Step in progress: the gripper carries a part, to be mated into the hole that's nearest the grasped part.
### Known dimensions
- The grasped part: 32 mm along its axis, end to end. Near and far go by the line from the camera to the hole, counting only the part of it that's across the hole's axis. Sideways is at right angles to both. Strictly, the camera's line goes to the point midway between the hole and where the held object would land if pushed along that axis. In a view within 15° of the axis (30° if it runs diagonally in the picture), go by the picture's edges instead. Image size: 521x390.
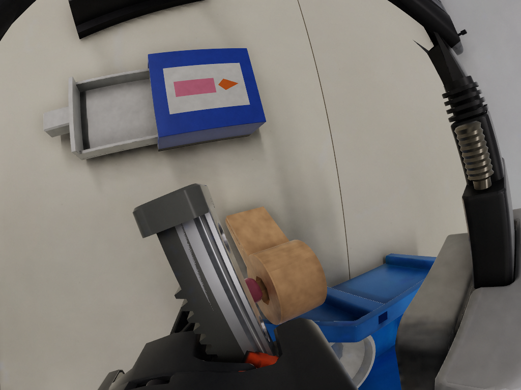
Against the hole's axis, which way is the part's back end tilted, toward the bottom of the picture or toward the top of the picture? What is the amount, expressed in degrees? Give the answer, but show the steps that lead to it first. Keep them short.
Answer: Leading end at (256, 287)
10 mm back along its center line: (240, 296)
If it were straight, that would be at (239, 293)
The difference has a component of 3.0 px toward the bottom of the picture
At about 1.91 px/mm, that's 3.0 / 1.91 = 1.6 mm
Its back end leans asin(1.6 / 10) = 9° that way, so its leading end points toward the top of the picture
Answer: 9° down
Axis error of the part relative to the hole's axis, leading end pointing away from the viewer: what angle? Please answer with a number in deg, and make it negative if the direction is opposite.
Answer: 0
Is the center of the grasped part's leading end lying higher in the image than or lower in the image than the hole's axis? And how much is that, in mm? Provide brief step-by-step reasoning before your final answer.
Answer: Leading end at (256, 287), hole at (262, 290)
Gap along the axis ≈ 2.7 mm
Pushed straight in, it lands at (261, 285)
Its miss has a component of 4.7 px toward the top of the picture
Scale that way ≈ 1.85 px/mm
Offset = 4.7 / 1.85 = 2.5 mm
Answer: 2.5 mm higher
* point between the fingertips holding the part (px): (229, 298)
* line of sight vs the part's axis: 74°
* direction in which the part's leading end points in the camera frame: [0.83, -0.35, 0.44]
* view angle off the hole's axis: 73°
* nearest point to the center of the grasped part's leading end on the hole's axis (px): (257, 292)
